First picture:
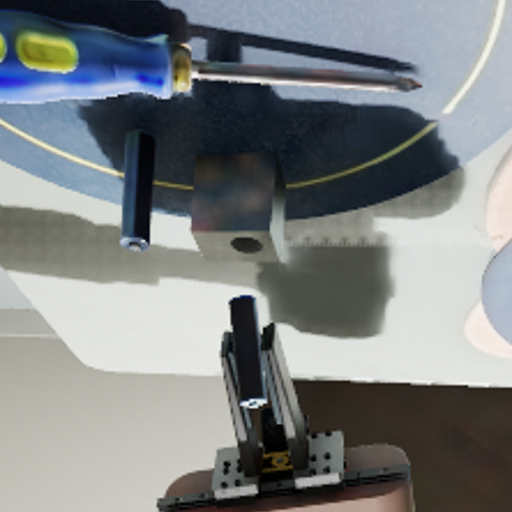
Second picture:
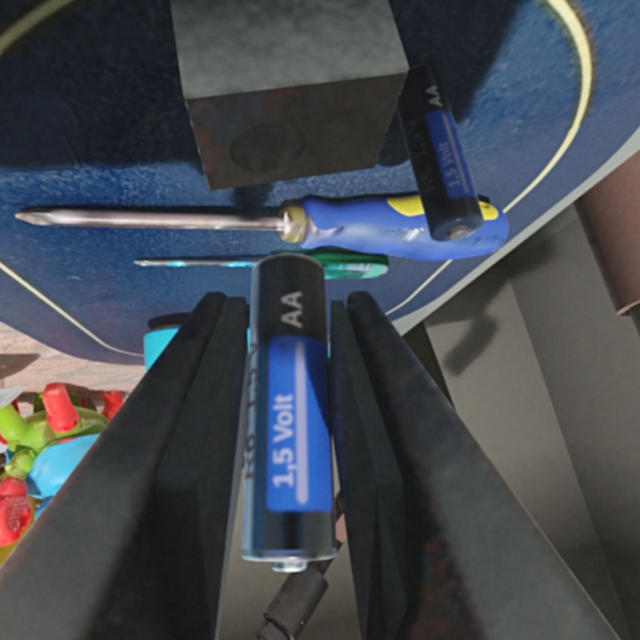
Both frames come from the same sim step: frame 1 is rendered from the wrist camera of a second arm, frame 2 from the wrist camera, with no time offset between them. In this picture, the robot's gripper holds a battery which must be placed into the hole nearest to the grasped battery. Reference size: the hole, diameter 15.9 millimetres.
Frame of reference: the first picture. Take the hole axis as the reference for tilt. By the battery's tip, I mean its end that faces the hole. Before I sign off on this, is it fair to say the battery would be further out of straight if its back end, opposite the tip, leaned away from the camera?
Yes
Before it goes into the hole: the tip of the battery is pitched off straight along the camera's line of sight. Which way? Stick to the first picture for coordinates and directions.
Toward the lens
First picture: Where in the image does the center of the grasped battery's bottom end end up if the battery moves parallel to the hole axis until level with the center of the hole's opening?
[247, 243]
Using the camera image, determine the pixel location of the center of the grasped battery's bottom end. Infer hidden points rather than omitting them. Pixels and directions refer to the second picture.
[288, 270]
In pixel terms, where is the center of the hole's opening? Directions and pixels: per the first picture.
[246, 245]
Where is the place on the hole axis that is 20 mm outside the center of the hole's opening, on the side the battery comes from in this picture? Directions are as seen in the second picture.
[285, 236]
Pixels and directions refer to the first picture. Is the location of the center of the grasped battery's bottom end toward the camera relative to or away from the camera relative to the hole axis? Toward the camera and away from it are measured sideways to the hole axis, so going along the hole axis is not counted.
toward
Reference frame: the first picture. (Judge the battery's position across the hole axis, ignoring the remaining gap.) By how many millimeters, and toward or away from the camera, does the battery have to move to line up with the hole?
1.6 mm away from the camera.
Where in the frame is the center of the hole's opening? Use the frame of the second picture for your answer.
[268, 149]
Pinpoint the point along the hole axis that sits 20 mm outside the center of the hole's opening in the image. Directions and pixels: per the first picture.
[243, 286]
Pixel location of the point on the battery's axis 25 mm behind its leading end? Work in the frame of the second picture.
[288, 397]
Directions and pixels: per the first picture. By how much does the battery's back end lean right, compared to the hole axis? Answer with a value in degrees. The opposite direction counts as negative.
+12
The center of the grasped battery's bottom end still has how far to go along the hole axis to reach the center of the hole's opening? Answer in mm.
26.5 mm
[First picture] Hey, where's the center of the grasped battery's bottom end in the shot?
[242, 299]
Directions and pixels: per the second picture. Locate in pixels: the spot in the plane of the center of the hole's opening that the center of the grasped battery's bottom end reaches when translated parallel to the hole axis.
[266, 154]
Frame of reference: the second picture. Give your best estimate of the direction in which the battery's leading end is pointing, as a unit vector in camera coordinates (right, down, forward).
[-0.01, -0.90, 0.43]
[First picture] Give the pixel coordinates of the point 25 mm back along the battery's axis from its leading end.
[248, 352]
